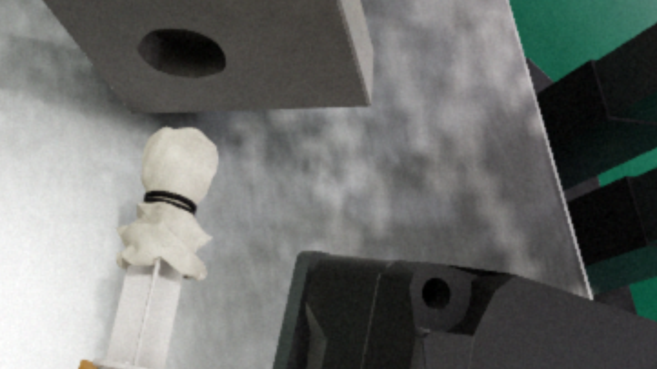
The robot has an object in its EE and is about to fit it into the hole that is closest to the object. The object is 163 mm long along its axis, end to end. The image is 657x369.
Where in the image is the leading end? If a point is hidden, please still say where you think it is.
(187, 132)
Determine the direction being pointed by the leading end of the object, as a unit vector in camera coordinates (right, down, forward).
[0.21, -0.89, 0.40]
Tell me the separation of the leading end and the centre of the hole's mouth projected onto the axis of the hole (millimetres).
23.4
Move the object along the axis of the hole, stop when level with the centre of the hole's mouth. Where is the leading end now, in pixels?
(200, 57)
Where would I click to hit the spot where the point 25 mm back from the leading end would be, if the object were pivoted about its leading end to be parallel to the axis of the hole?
(172, 222)
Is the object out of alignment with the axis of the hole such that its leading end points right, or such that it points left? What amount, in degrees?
2 degrees right
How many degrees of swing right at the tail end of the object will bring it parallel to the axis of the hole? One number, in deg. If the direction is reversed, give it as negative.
2
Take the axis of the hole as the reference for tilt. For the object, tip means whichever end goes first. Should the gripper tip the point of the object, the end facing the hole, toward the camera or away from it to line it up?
Away from it
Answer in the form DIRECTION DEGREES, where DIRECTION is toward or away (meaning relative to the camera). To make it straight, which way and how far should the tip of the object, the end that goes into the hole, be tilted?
away 7
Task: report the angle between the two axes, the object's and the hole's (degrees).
7
